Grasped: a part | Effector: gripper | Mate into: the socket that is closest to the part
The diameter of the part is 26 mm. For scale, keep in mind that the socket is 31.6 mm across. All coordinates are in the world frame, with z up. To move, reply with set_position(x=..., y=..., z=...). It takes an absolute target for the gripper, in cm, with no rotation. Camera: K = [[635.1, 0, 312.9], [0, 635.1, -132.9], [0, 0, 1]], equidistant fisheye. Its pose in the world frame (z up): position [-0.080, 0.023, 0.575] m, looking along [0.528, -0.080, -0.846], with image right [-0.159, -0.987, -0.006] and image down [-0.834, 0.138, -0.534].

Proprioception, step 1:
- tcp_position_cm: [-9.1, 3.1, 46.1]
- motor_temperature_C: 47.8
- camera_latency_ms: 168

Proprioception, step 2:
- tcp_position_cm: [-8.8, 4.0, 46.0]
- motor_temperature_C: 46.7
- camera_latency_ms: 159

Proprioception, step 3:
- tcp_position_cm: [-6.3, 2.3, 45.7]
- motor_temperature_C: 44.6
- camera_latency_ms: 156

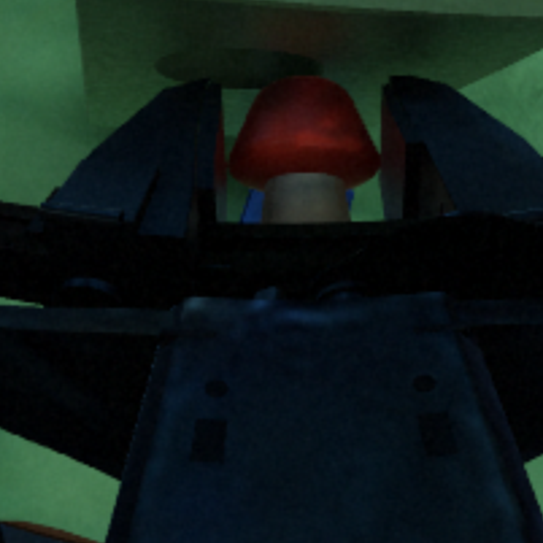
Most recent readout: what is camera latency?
156 ms

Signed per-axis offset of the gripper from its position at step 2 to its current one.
[2.5, -1.7, -0.3]
